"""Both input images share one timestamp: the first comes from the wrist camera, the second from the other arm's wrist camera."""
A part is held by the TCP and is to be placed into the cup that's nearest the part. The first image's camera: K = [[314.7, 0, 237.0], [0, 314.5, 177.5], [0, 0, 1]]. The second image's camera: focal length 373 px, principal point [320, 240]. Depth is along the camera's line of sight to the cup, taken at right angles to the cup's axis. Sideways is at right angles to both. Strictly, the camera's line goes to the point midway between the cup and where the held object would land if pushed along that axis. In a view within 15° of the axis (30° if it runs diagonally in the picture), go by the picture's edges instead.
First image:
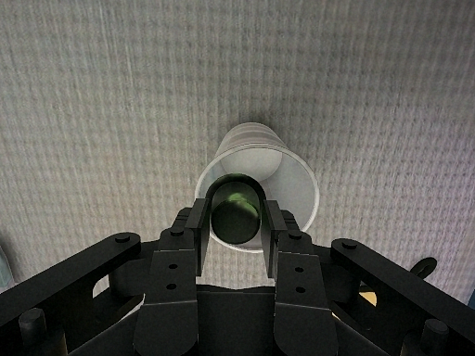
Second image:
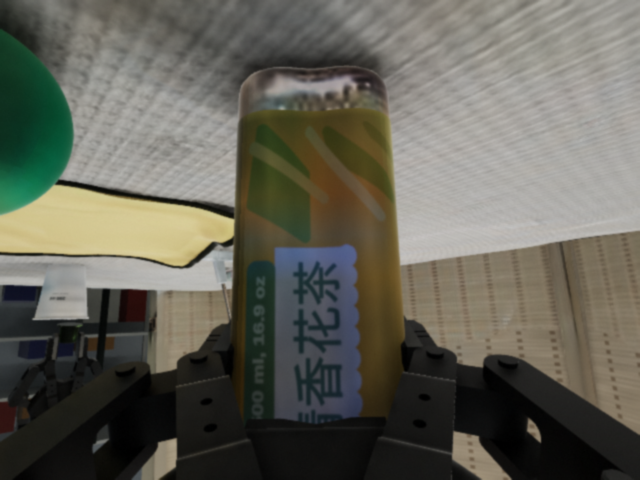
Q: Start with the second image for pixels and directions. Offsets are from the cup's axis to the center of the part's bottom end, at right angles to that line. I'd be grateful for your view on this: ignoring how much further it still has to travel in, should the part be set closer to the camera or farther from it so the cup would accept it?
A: closer
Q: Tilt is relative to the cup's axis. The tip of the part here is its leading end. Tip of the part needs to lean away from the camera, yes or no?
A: Yes
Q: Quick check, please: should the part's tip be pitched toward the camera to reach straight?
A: No
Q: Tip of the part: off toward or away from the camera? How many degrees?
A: Toward, 9.6°
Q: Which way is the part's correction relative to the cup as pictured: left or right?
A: Left
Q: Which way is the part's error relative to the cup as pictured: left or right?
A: Right
